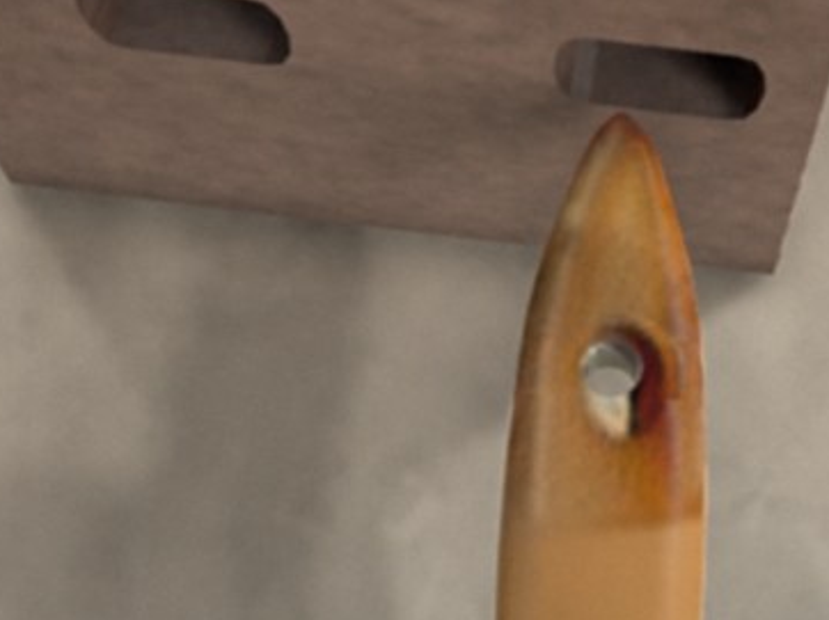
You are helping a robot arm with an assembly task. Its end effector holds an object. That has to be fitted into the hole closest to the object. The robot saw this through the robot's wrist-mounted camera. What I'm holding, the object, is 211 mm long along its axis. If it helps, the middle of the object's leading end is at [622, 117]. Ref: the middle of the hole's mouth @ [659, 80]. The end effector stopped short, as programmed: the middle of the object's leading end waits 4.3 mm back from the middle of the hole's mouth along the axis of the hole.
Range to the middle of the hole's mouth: 16.5 cm

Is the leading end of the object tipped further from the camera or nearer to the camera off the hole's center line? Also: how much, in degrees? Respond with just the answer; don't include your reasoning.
Nearer, 1°
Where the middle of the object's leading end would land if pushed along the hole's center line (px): [626, 87]

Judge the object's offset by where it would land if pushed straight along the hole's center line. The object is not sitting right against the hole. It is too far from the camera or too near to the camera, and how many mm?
Too far from the camera, by 2.4 mm.
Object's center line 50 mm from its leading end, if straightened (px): [561, 556]

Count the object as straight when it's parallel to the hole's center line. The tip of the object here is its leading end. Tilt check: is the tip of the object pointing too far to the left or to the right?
left

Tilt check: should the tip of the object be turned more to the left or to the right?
right
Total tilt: 4°
